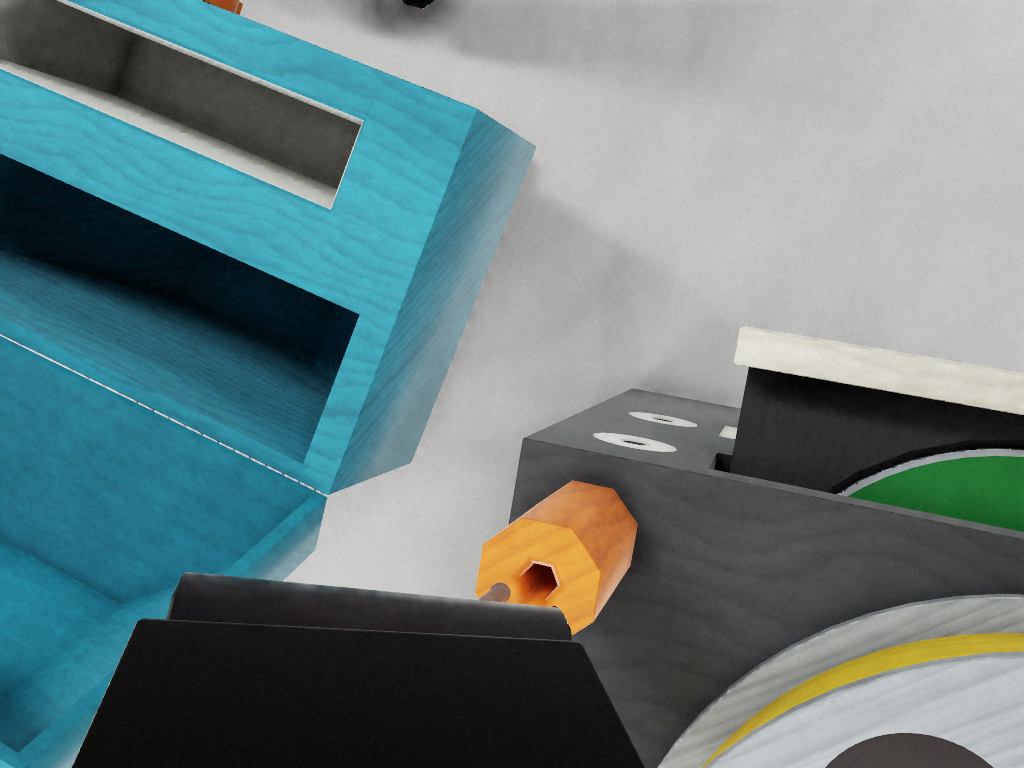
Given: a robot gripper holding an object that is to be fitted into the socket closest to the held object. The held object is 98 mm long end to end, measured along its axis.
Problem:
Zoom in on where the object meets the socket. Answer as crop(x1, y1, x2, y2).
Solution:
crop(430, 520, 580, 670)
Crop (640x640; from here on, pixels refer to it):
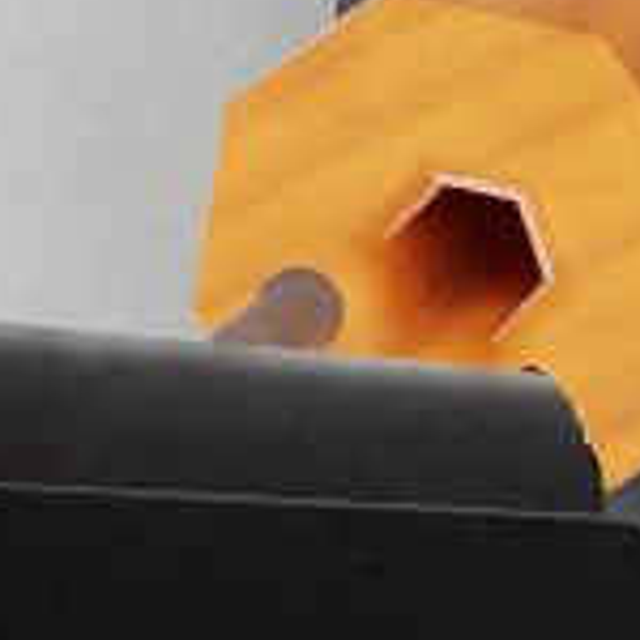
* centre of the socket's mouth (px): (456, 268)
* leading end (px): (313, 300)
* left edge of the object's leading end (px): (272, 297)
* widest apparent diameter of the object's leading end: 89 px
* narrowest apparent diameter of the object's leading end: 80 px
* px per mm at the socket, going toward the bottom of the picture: 23.8
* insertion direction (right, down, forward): [0.25, -0.06, 0.96]
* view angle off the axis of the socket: 19°
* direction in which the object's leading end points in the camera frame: [0.31, -0.08, 0.95]
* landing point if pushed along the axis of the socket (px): (359, 257)
